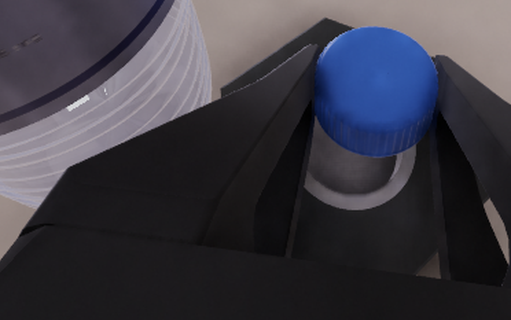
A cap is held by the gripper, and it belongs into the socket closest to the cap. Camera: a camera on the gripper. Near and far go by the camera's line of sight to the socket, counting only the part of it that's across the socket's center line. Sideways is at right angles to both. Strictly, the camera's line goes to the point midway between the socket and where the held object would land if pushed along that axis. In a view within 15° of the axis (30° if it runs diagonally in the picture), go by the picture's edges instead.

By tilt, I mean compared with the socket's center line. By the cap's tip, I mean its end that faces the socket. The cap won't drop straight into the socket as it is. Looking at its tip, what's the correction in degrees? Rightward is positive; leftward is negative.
-10°
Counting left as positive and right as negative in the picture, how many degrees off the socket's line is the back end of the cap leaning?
10°
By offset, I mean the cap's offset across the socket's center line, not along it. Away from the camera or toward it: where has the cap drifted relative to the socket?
Away from it
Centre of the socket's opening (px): (350, 139)
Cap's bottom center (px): (372, 100)
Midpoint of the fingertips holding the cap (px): (374, 70)
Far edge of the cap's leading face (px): (396, 57)
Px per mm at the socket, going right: 3.6
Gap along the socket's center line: 22.0 mm
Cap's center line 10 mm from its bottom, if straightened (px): (381, 85)
